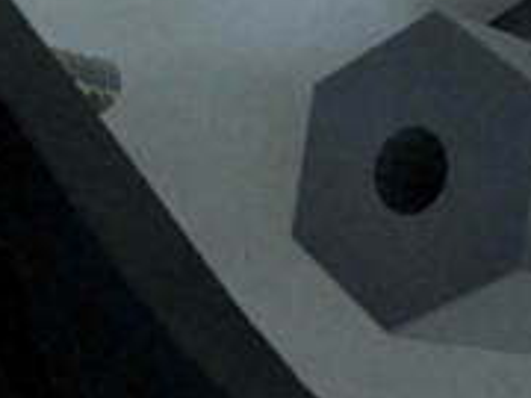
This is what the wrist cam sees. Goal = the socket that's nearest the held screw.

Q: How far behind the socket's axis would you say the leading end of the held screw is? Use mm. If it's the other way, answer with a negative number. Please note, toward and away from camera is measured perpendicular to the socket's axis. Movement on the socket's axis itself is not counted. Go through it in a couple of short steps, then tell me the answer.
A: Leading end at (111, 88), socket at (410, 170)
Gap along the axis ≈ 28.0 mm
Pushed straight in, it lands at (340, 146)
Its miss has a component of 73.1 px away from the viewer
Scale that way ≈ 9.21 px/mm
Offset = 73.1 / 9.21 = 7.9 mm
=> 7.9
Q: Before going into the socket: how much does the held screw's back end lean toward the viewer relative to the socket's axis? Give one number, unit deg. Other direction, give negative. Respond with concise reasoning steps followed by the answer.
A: Leading end at (111, 88)
10 mm back along its center line: (11, 65)
If it were straight, that would be at (11, 63)
The difference has a component of 0.3 px toward the viewer
At about 8.68 px/mm, that's 0.3 / 8.68 = 0.0 mm
Its back end leans asin(0.0 / 10) = 0° that way
=> 0
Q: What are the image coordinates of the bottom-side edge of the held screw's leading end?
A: (104, 115)
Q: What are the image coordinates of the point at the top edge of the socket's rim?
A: (421, 126)
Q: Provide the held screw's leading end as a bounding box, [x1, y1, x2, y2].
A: [92, 62, 129, 115]
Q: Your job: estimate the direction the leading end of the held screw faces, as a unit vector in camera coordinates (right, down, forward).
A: [0.71, 0.15, 0.68]
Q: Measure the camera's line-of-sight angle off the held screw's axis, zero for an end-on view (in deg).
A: 48
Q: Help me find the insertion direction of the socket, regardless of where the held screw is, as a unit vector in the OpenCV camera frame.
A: [0.71, 0.17, 0.68]
